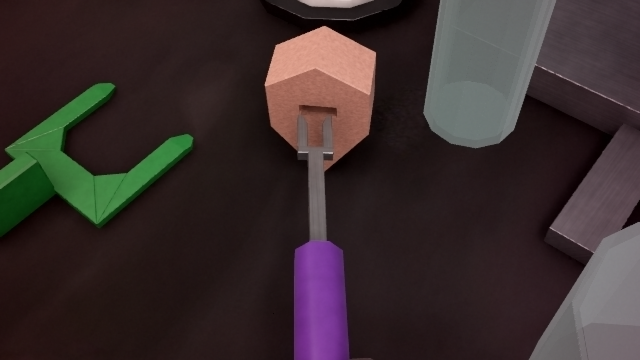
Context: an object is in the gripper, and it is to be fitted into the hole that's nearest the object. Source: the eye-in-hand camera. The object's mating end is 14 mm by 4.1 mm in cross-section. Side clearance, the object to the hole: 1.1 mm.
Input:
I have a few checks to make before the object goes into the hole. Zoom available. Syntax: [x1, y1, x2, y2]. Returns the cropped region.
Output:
[220, 50, 390, 220]
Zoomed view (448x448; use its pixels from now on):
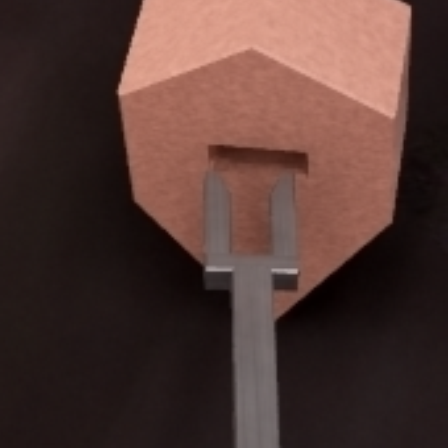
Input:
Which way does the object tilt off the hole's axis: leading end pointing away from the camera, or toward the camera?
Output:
away
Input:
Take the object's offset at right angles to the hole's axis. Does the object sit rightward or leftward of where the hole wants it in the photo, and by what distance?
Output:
Leftward, 0.8 mm
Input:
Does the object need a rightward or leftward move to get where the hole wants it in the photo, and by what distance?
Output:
Rightward, 0.8 mm
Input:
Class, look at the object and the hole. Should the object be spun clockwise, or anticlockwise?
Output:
anticlockwise
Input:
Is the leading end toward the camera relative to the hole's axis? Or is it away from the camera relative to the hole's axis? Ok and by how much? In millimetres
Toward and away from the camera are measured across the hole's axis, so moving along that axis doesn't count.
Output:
toward, 3.4 mm
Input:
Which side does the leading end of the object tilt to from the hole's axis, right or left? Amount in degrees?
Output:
left, 9.0°
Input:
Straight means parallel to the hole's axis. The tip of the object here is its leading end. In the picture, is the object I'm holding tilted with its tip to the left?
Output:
Yes
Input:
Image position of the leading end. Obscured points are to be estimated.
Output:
(248, 180)
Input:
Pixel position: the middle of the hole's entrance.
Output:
(258, 161)
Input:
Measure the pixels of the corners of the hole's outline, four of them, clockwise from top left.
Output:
(207, 143), (307, 152), (308, 179), (209, 171)
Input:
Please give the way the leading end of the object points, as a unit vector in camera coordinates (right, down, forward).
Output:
[-0.03, -0.73, 0.68]
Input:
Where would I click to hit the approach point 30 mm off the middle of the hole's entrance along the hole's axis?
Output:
(228, 307)
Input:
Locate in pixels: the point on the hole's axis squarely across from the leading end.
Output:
(251, 195)
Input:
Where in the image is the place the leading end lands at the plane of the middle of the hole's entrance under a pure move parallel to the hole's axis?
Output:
(255, 146)
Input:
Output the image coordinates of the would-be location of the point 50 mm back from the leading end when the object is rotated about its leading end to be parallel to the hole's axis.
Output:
(193, 445)
